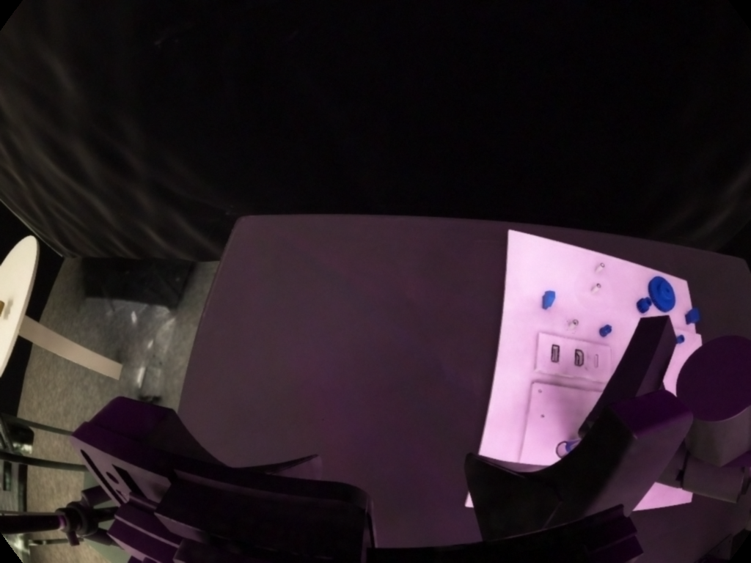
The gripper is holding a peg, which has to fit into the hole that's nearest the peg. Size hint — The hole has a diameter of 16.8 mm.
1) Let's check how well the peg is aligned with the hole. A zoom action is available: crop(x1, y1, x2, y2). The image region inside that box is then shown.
crop(510, 400, 610, 500)
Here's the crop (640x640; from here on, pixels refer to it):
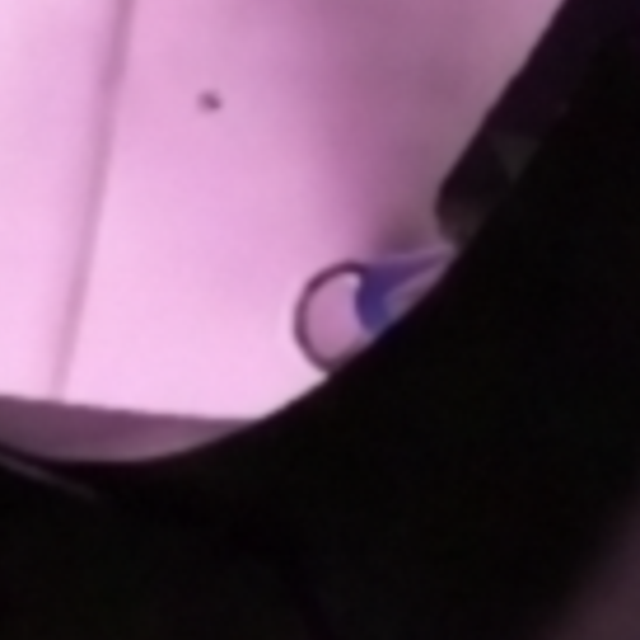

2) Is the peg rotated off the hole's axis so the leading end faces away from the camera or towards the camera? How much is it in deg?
Hard to tell from this view: somewhere between 5 deg towards and 23 deg away. A closer look or another angle would help.

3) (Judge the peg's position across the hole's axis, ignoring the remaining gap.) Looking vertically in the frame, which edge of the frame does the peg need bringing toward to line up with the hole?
The bottom edge

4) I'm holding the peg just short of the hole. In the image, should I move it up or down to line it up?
down

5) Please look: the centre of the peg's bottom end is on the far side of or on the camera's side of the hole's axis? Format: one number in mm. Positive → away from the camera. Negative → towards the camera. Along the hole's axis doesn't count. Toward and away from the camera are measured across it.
+7.6

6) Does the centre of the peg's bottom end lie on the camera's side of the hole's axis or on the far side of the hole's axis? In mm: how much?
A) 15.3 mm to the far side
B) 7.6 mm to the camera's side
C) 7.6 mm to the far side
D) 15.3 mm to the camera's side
C

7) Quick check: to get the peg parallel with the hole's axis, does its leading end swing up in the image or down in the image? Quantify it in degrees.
Can't tell exactly from this view: probably between 24 deg up and 5 deg down. I'd look again from closer, or from another side.
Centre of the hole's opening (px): [344, 317]
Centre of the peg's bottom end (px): [389, 297]
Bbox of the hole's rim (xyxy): [306, 274, 381, 362]
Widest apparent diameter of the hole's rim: 90 px
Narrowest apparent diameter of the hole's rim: 73 px
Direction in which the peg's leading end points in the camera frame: [0.13, 0.52, 0.84]
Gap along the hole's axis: 3.5 mm
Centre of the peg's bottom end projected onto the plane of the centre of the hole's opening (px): [380, 298]
